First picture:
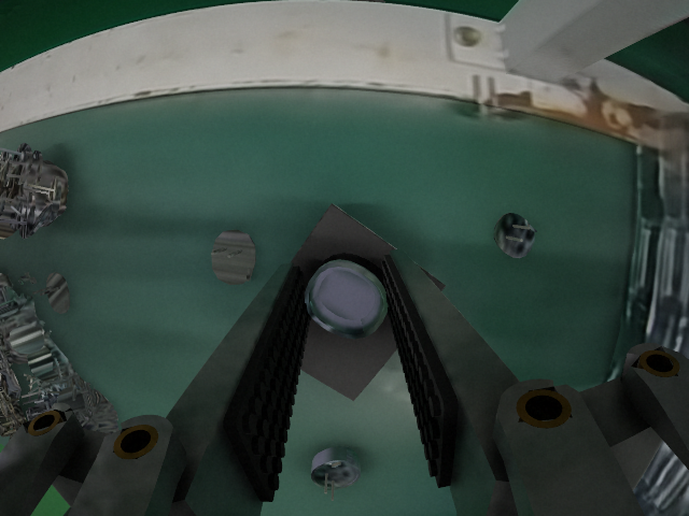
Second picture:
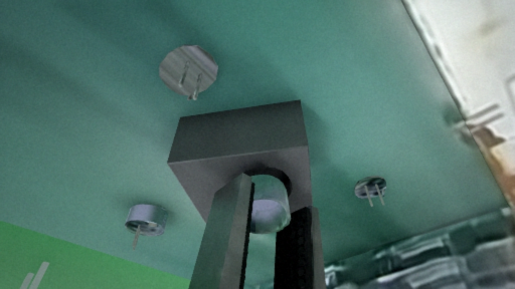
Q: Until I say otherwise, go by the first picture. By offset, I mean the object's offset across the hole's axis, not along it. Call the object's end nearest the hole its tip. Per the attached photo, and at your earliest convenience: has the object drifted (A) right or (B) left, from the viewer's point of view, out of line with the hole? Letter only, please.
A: B
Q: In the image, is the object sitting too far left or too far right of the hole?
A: Left
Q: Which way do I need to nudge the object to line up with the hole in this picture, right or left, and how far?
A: Right, 2 mm
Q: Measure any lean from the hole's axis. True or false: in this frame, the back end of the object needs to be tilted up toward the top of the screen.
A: False
